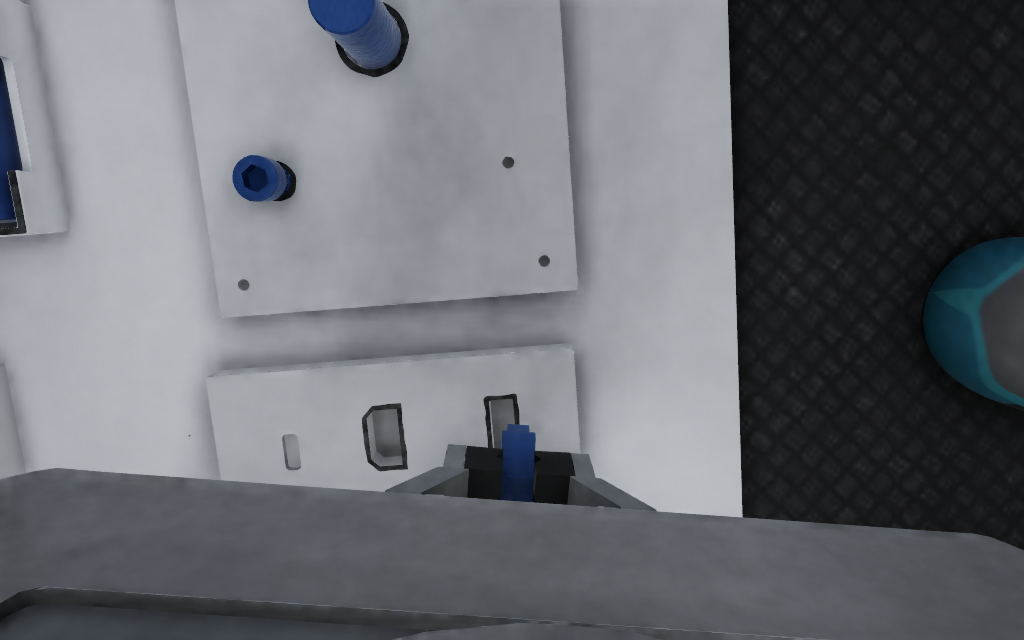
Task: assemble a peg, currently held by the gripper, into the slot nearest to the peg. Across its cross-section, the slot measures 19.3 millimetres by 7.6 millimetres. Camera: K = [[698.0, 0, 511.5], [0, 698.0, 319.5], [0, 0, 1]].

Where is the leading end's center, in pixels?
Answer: (516, 454)

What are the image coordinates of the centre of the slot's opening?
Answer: (503, 429)

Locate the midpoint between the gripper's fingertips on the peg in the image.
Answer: (516, 472)

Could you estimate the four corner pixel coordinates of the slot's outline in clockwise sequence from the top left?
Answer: (488, 400), (513, 398), (517, 458), (493, 460)

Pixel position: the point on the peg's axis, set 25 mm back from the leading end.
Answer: (516, 494)

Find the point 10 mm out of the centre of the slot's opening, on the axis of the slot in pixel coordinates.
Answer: (502, 440)

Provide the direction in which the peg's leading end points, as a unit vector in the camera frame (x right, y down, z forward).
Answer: [0.01, -0.22, 0.98]

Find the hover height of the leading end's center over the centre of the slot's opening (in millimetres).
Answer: 15.7 mm

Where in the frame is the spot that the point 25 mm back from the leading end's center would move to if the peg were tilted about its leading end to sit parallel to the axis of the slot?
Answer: (517, 488)

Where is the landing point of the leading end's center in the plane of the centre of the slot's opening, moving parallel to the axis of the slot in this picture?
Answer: (515, 436)

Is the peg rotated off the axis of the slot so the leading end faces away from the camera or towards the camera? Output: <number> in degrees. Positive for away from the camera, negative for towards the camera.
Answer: -4

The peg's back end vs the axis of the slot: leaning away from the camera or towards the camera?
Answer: Away

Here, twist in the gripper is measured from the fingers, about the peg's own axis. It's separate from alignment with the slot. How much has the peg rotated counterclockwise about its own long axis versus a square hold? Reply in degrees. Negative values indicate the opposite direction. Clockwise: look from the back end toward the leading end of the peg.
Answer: 1

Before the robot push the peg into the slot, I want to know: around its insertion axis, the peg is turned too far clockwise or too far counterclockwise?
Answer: Too far clockwise

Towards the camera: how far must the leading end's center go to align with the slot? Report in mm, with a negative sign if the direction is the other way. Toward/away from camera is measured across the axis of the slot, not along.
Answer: 2.1

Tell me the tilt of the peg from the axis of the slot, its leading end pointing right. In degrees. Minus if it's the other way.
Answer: 0

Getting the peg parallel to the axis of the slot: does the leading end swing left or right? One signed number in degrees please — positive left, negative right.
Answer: 0

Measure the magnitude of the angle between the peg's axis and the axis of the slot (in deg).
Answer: 4°
